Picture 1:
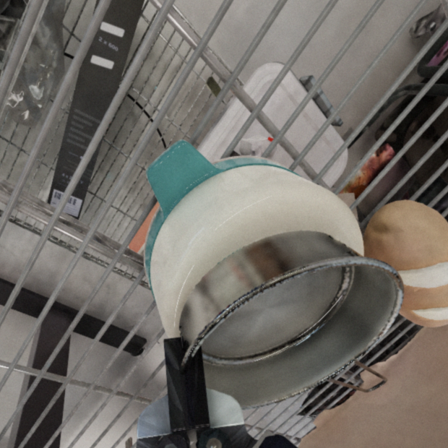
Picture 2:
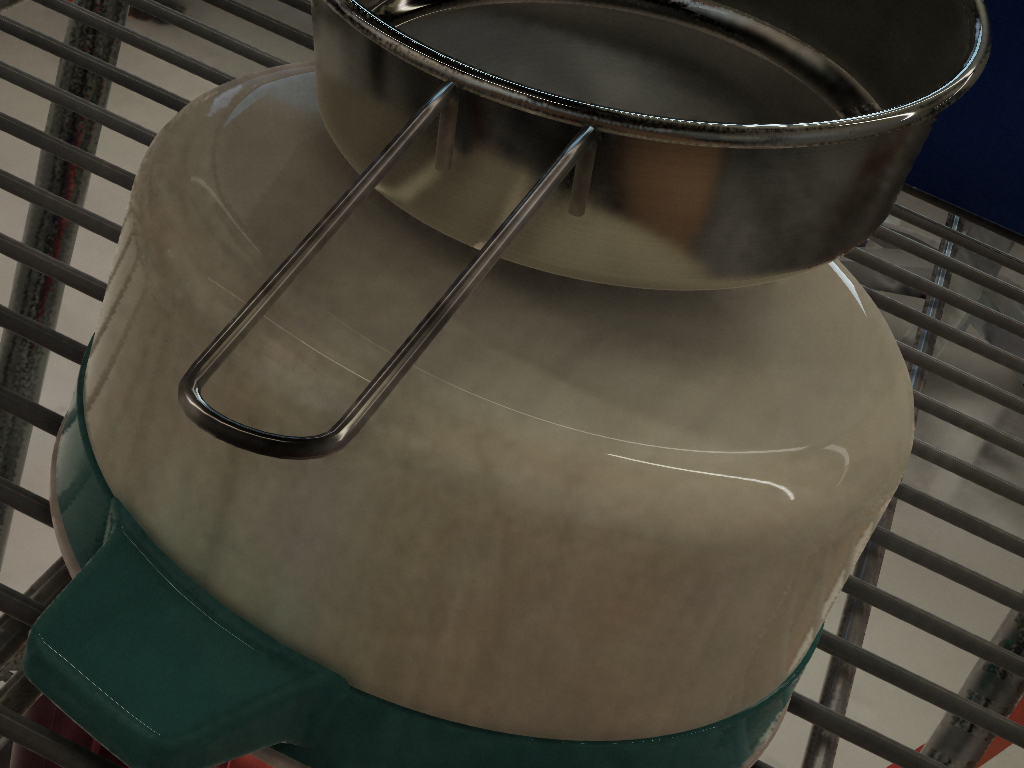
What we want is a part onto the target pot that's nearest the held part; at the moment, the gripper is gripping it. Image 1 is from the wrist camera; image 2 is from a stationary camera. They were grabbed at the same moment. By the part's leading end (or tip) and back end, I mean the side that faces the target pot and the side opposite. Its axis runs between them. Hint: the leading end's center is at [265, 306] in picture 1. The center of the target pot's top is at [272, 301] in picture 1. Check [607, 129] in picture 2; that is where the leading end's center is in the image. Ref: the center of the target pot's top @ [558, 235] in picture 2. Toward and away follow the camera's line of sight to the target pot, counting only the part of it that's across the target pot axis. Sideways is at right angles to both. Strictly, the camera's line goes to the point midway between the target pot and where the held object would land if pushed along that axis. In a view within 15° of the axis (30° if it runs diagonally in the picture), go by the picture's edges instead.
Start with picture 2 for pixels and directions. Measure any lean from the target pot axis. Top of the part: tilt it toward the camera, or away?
Away

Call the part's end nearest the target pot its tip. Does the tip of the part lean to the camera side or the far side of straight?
It leans to the far side, by 7°.

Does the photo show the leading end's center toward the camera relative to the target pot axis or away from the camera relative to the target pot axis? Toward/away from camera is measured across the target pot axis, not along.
away

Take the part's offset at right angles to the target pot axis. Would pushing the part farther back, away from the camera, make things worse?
Yes

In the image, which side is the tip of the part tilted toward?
Right

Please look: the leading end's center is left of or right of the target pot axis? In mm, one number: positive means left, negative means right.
-0.9

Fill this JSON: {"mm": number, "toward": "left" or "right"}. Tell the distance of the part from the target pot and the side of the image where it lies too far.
{"mm": 0.9, "toward": "right"}

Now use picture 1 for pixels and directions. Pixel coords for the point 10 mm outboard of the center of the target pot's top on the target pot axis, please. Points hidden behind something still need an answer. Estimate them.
[280, 312]

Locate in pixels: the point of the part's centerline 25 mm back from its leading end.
[288, 346]

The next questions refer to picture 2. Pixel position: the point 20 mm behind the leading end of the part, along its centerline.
[632, 8]

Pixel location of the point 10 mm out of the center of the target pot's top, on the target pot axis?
[581, 177]

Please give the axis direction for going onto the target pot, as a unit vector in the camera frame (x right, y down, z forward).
[-0.32, 0.80, 0.51]

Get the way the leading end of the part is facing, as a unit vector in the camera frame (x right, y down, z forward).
[-0.15, 0.78, 0.61]

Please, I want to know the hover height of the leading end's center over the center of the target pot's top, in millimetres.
12.8 mm

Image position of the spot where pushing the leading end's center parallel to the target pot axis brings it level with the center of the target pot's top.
[578, 201]

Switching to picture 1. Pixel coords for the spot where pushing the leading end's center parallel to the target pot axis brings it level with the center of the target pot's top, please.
[254, 292]

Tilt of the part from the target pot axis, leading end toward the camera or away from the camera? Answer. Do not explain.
toward

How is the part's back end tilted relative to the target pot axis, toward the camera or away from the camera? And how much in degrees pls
away, 10°
